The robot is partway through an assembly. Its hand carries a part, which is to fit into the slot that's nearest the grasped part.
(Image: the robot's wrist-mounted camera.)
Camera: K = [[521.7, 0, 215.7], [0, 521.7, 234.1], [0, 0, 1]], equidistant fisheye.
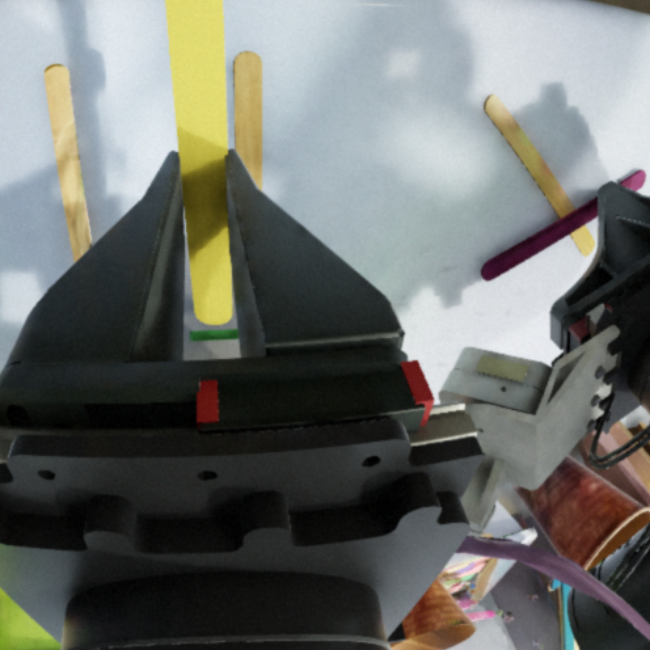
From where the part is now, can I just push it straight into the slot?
No. Roll the part 4.2° counterclockwise, as seen from its back end. Then slide it straight in.

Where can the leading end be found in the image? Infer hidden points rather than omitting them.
(215, 323)

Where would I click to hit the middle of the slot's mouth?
(215, 335)

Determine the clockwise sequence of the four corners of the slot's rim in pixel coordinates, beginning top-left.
(192, 331), (238, 329), (239, 338), (192, 340)

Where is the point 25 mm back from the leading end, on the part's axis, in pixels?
(210, 255)

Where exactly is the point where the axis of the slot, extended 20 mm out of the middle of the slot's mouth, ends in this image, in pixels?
(213, 283)

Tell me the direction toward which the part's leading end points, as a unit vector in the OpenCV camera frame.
[0.05, 0.87, 0.48]

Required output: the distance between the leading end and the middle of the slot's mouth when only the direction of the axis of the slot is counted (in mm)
4.8

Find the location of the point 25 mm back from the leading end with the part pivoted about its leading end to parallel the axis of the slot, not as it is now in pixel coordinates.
(212, 255)

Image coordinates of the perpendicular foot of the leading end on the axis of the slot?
(214, 323)

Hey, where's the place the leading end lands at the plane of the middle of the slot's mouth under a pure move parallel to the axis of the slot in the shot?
(215, 334)
